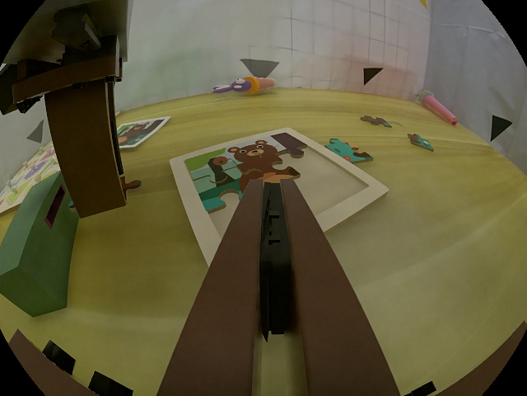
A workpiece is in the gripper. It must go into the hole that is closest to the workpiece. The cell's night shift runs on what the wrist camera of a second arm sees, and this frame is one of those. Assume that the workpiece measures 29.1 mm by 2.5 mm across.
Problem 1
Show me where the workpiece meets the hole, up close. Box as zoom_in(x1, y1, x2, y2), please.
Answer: zoom_in(0, 130, 150, 280)
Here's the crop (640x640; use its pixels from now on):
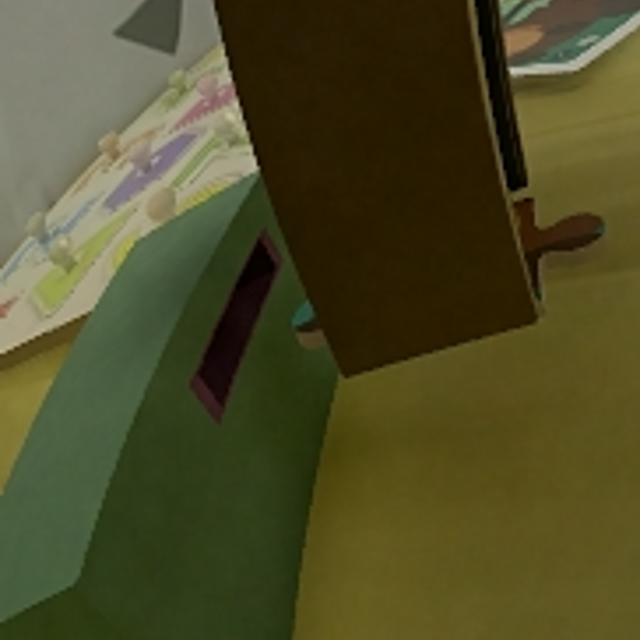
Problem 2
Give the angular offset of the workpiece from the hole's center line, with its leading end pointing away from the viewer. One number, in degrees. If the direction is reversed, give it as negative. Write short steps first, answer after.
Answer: If it were straight, the workpiece would be seen about 60° from end-on
It's seen about 68° from end-on
Its rear end leans 68 - 60 = 8° away from the viewer, so its leading end points toward the viewer
=> -8
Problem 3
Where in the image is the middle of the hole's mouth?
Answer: (240, 315)
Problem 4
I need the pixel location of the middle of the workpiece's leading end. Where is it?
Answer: (296, 327)
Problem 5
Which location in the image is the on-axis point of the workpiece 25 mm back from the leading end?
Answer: (445, 278)
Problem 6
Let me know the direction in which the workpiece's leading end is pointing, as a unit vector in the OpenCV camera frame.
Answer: [-0.81, 0.26, -0.52]
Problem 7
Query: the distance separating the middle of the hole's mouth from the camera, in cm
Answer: 14.1 cm
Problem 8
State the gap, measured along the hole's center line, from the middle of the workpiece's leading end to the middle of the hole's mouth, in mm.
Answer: 8.3
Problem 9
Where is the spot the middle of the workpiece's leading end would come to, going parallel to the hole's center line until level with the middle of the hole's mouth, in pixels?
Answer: (256, 347)
